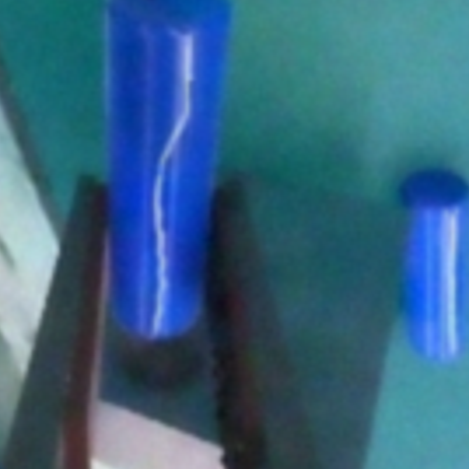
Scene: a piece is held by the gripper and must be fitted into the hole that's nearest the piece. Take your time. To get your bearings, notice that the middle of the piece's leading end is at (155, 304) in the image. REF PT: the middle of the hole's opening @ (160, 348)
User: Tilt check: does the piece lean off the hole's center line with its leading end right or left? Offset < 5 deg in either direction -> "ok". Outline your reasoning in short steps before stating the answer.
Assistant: Leading end at (155, 304)
50 mm back along its center line: (163, 95)
If it were straight, that would be at (144, 94)
The difference has a component of 18.1 px right
At about 6.33 px/mm, that's 18.1 / 6.33 = 2.9 mm
Its rear end leans asin(2.9 / 50) = 3° that way, so its leading end points left
So: ok
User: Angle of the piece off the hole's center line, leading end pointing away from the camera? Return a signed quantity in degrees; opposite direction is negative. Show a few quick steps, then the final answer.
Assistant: If it were straight, the piece would be seen about 40° from end-on
It's seen about 40° from end-on
Its rear end leans 40 - 40 = 0°
So: 0
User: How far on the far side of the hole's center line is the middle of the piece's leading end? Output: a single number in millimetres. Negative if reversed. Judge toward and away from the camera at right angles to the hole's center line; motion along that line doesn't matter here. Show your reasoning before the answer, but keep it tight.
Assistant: Leading end at (155, 304), hole at (160, 348)
Gap along the axis ≈ 10.2 mm
Pushed straight in, it lands at (156, 336)
Its miss has a component of 11.8 px farther from the camera
Scale that way ≈ 3.97 px/mm
Offset = 11.8 / 3.97 = 3.0 mm
So: 3.0
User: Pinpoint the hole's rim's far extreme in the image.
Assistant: (158, 310)
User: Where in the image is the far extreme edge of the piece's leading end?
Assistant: (153, 270)
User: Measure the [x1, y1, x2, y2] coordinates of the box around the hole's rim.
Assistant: [112, 310, 208, 391]
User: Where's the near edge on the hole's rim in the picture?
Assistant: (162, 391)
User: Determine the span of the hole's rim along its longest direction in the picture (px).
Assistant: 96 px
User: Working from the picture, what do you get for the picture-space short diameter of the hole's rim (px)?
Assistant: 80 px
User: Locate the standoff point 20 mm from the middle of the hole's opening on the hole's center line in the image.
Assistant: (157, 282)
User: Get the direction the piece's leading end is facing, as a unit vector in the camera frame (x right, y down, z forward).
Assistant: [-0.01, 0.80, 0.60]
